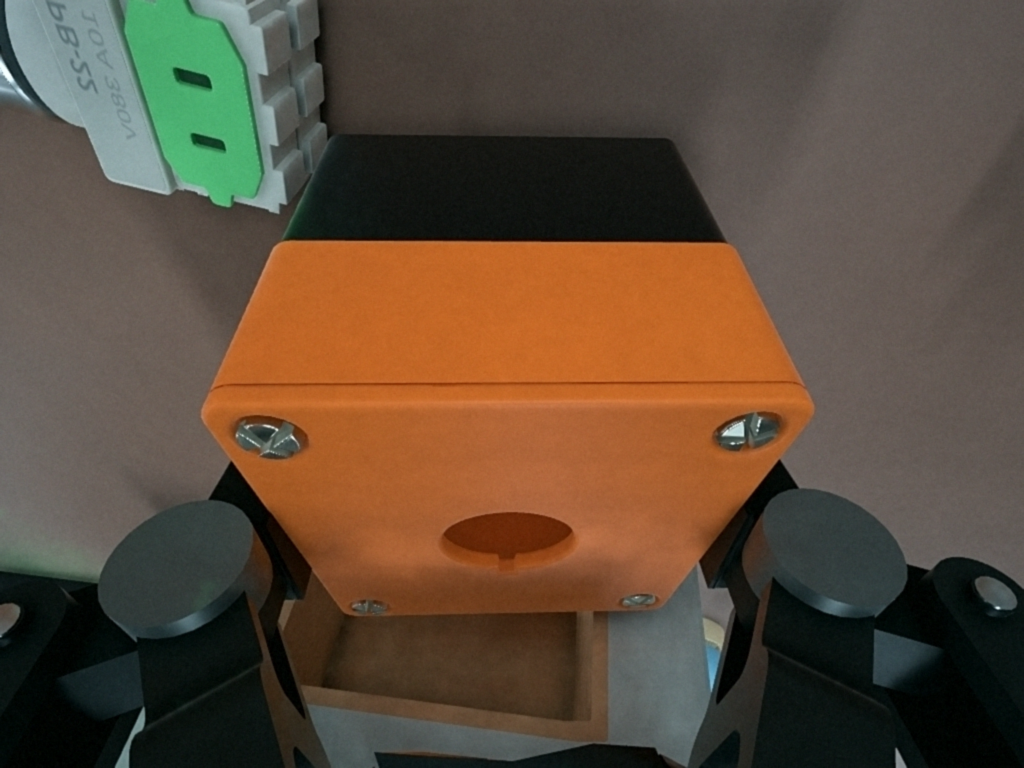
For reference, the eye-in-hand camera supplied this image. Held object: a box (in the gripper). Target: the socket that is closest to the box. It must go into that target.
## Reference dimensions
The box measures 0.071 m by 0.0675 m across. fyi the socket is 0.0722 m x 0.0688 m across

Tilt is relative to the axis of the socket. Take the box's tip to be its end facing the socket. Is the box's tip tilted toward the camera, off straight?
No.
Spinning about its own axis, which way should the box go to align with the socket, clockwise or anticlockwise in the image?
It should go clockwise.
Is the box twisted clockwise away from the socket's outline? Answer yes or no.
No
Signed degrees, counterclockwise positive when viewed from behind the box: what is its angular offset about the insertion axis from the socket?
+9
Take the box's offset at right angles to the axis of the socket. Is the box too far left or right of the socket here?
right
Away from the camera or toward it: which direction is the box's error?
Away from the camera.
